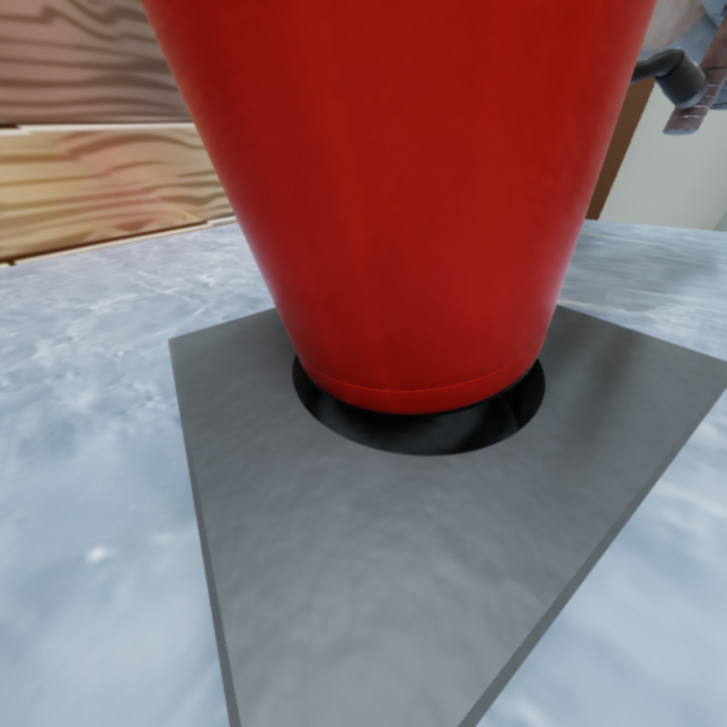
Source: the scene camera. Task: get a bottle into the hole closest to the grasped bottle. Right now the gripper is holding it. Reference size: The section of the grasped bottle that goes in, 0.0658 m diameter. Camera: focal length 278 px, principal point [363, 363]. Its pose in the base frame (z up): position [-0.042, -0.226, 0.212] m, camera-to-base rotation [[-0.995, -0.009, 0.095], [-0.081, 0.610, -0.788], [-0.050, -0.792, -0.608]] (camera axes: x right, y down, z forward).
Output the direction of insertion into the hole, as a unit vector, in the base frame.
[0.00, 0.00, -1.00]

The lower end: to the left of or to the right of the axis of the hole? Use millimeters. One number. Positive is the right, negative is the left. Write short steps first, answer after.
Lower end at [410, 327], hole at [411, 353]
Gap along the axis ≈ 4.9 mm
Pushed straight in, it lands at [409, 341]
Its miss has a component of 1.8 px to the left
Scale that way ≈ 3.45 px/mm
Offset = 1.8 / 3.45 = 0.5 mm
Answer: -0.5

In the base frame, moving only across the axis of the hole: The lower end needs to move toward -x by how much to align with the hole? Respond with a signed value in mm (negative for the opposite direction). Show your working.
Move to the right ≈ 0.5 mm, along [-1.00, 0.09, 0.00]
Move away from the viewer ≈ -6.1 mm, along [-0.09, -1.00, 0.00]
x: 0.5 × -1.0 + -6.1 × -0.09 = 0.0 mm
Answer: 0.0

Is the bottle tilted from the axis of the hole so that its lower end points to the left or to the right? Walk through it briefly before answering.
Lower end at [410, 327]
50 mm back along its center line: [392, 91]
If it were straight, that would be at [425, 88]
The difference has a component of 31.3 px to the left
At about 5.74 px/mm, that's 31.3 / 5.74 = 5.5 mm
Its back end leans asin(5.5 / 50) = 6° that way, so its lower end points to the right
Answer: right

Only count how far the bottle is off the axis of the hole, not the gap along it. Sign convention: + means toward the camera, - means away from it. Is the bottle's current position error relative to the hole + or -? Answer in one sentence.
The error is -.

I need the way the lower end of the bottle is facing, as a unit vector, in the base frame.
[-0.12, -0.09, -0.99]

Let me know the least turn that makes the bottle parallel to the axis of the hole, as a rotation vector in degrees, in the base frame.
[5, -7, 0]

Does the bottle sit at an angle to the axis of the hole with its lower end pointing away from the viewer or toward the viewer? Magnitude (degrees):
away, 6 degrees

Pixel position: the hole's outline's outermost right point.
[538, 360]

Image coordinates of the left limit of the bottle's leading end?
[307, 332]

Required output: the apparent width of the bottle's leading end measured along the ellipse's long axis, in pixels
238 px

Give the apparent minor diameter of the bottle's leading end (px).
144 px

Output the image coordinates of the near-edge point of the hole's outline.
[405, 454]

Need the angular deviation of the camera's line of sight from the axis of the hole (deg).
55 degrees
